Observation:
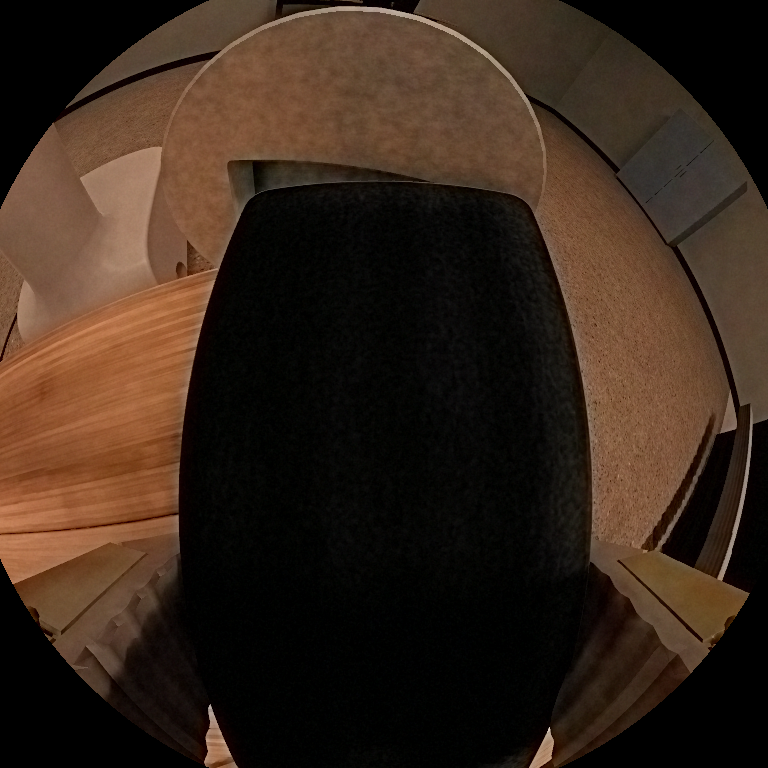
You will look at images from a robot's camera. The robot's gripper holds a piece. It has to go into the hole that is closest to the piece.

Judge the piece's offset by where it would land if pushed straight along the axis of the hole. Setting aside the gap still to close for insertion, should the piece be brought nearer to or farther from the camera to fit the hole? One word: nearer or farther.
farther
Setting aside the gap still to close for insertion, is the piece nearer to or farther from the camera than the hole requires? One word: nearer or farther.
nearer
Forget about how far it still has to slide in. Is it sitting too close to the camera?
Yes
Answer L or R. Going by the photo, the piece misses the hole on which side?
R
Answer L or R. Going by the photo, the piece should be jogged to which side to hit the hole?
L
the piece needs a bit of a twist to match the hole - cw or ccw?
cw
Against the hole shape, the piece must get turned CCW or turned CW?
CW
